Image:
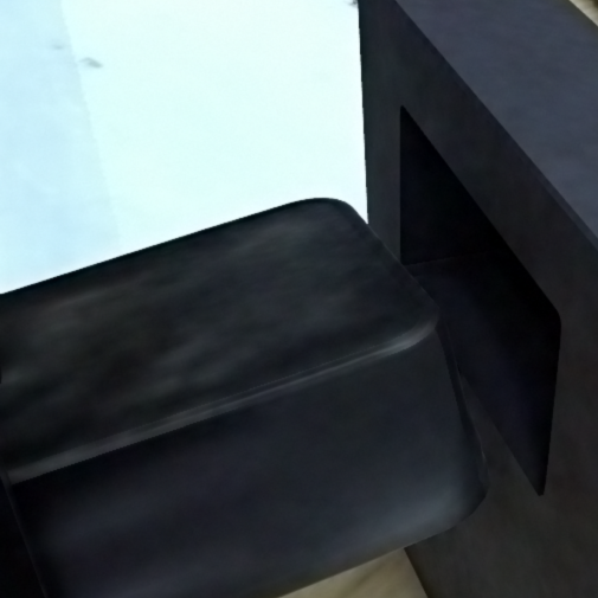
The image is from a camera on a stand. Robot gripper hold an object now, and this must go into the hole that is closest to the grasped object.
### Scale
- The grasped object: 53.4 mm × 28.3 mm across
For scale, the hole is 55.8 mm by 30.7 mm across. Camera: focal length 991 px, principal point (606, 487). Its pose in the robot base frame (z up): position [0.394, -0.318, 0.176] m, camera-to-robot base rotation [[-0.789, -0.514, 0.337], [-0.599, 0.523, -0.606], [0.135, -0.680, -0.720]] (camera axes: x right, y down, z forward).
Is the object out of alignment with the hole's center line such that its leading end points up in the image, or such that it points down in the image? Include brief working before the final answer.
Leading end at (422, 334)
50 mm back along its center line: (62, 464)
If it were straight, that would be at (37, 414)
The difference has a component of 55.7 px down in the image
At about 8.05 px/mm, that's 55.7 / 8.05 = 6.9 mm
Its tail end leans asin(6.9 / 50) = 8° that way, so its leading end points up in the image
Final answer: up

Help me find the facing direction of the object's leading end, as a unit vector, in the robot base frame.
[-0.40, -0.90, 0.17]

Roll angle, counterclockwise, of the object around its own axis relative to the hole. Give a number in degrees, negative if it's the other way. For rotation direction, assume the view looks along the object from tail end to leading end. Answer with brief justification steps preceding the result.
Across its leading end, its midline runs from (398, 246) to (443, 412)
Matched to the hole, that would run from (406, 256) to (436, 402)
So it's rolled about 12° counterclockwise
Final answer: 12

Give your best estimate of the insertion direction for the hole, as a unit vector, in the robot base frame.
[-0.42, -0.91, 0.00]

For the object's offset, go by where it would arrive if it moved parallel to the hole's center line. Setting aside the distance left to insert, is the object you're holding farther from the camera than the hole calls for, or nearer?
Farther

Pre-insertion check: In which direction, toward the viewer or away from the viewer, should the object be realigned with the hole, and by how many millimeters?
Toward the viewer, 4.7 mm

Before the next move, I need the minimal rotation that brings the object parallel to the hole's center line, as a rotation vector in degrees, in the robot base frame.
[9, -4, -1]

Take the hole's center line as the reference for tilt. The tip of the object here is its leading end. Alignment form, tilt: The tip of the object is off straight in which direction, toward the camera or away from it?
The tip is off straight by 5° toward the camera.

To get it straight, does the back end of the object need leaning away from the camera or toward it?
Toward the camera

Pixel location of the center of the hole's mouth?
(467, 293)

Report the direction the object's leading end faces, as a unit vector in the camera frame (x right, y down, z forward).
[0.88, -0.38, 0.29]

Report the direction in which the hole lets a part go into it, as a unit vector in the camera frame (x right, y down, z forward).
[0.87, -0.26, 0.41]

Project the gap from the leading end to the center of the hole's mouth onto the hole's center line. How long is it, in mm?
6.4 mm

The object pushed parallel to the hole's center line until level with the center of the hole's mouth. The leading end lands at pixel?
(464, 326)
